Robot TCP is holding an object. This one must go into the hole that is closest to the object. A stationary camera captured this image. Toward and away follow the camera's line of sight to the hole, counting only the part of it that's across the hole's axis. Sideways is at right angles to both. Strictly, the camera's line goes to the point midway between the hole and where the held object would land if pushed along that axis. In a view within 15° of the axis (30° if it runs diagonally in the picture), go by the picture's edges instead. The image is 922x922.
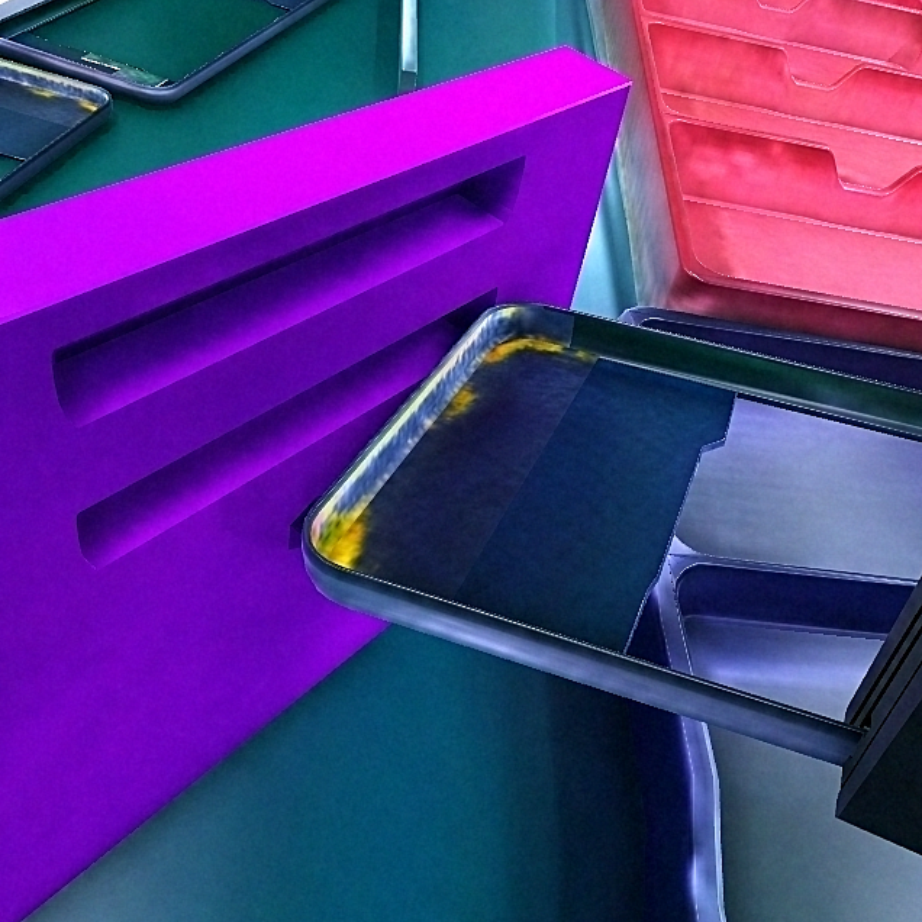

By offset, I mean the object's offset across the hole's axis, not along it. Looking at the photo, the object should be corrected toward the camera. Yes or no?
Yes

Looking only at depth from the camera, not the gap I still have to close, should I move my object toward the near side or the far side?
Toward the near side.

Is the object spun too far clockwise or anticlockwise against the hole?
clockwise

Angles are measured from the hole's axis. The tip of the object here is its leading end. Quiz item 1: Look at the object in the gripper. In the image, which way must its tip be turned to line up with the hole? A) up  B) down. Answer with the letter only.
A

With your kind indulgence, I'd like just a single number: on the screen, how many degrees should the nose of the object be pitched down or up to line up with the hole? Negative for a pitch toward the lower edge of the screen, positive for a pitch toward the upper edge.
+21°

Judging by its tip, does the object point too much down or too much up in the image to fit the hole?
down

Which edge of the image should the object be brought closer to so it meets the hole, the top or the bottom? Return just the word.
bottom

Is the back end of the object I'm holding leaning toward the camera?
No.
